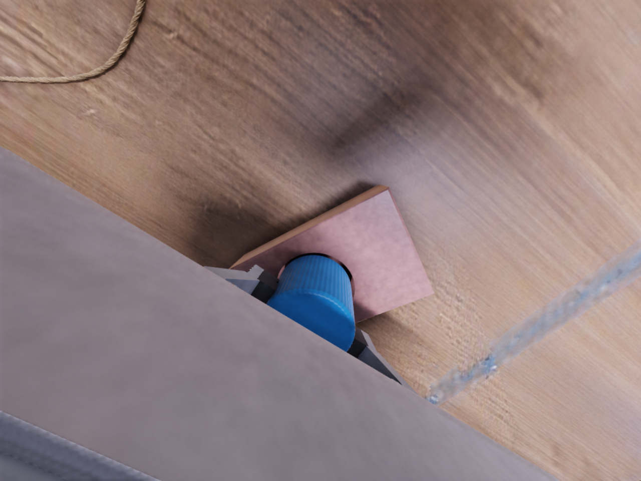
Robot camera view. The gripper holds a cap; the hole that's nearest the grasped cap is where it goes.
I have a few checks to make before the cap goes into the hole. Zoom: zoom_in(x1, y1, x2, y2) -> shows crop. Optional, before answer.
zoom_in(240, 170, 400, 330)
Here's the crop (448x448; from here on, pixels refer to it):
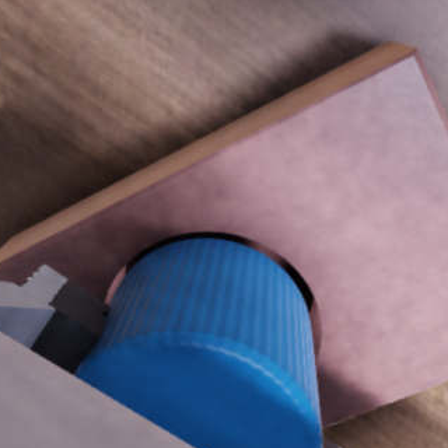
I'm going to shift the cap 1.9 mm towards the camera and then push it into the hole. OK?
Not yet. That move goes the wrong way. Shift the cap 1.9 mm away from the camera. Then push it straight in.
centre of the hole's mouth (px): (210, 333)
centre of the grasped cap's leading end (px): (209, 330)
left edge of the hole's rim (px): (102, 314)
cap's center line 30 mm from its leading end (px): (189, 436)
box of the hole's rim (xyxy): [102, 231, 321, 423]
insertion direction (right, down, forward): [0.07, -0.32, 0.95]
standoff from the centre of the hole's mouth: 2.1 mm
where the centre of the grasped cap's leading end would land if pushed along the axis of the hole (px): (210, 325)
